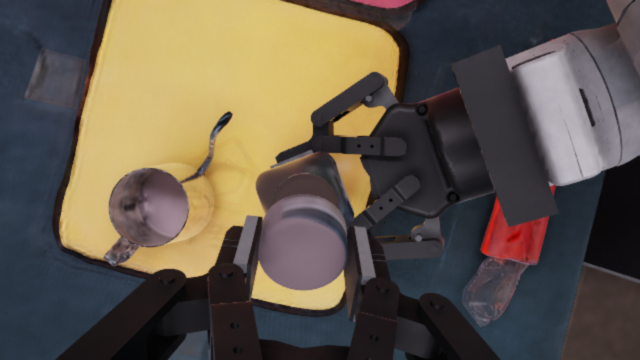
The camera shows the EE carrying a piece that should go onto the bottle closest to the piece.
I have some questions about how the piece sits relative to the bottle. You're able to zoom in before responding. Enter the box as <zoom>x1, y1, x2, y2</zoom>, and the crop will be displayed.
<zoom>200, 140, 370, 310</zoom>
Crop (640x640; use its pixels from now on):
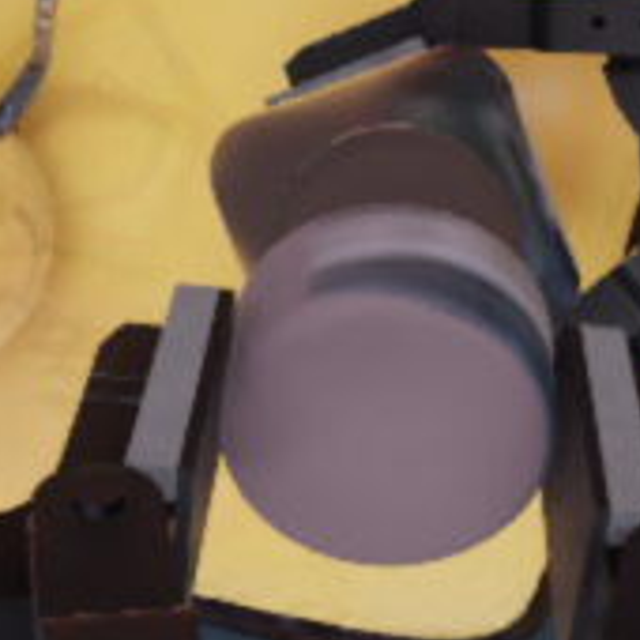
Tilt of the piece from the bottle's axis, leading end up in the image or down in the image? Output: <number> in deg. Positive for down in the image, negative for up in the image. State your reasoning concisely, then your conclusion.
Leading end at [391, 341]
20 mm back along its center line: [387, 439]
If it were straight, that would be at [389, 363]
The difference has a component of 78.1 px down in the image
At about 8.88 px/mm, that's 78.1 / 8.88 = 8.8 mm
Its back end leans asin(8.8 / 20) = 26° that way, so its leading end points up in the image
So: -26
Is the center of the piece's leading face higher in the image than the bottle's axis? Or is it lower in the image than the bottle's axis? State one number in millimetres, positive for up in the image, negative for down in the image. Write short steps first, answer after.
Leading end at [391, 341], bottle at [395, 262]
Gap along the axis ≈ 20.6 mm
Pushed straight on, it lands at [393, 323]
Its miss has a component of 60.5 px down in the image
Scale that way ≈ 7.39 px/mm
Offset = 60.5 / 7.39 = 8.2 mm
So: -8.2
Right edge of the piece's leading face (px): [551, 342]
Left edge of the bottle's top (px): [278, 262]
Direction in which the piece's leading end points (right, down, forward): [0.00, -0.45, 0.89]
